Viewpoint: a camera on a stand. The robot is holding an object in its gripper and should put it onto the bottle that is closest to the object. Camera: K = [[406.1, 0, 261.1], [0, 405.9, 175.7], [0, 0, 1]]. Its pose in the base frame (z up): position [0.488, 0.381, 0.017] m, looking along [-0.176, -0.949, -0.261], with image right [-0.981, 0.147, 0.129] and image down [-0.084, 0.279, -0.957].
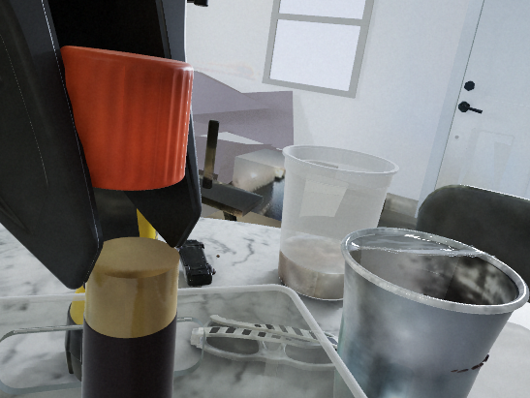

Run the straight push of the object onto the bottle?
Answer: No. Shift the object 3 mm right and 7 mm away from the camera. Then push it straight on.
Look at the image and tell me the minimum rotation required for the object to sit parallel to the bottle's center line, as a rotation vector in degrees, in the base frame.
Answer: [1, 1, 0]
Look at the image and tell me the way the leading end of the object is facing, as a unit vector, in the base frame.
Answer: [0.01, -0.02, -1.00]
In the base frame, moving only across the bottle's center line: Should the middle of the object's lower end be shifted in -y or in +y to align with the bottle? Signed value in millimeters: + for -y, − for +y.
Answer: 7
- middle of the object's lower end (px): [123, 170]
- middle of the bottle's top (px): [134, 255]
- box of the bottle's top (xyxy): [85, 236, 179, 278]
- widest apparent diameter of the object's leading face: 128 px
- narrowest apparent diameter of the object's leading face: 37 px
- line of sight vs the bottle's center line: 63°
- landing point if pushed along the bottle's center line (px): [119, 271]
